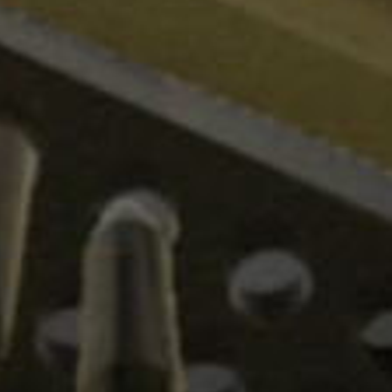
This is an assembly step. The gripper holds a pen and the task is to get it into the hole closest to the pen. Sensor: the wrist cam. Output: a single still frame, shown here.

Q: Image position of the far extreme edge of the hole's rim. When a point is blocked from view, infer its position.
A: (139, 266)
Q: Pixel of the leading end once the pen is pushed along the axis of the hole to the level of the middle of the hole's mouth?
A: (124, 187)
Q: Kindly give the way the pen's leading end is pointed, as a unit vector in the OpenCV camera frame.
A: [0.07, -0.49, 0.87]
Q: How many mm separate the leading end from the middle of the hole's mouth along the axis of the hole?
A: 8 mm
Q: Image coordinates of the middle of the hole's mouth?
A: (136, 228)
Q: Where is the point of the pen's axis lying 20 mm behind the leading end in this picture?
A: (127, 271)
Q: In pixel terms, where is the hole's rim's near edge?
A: (133, 190)
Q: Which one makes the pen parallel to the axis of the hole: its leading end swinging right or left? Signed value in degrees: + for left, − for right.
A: 1
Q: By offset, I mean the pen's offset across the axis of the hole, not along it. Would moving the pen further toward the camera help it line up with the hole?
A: No
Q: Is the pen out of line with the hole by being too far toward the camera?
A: Yes
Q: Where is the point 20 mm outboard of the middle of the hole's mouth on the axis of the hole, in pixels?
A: (141, 290)
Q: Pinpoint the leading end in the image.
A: (125, 210)
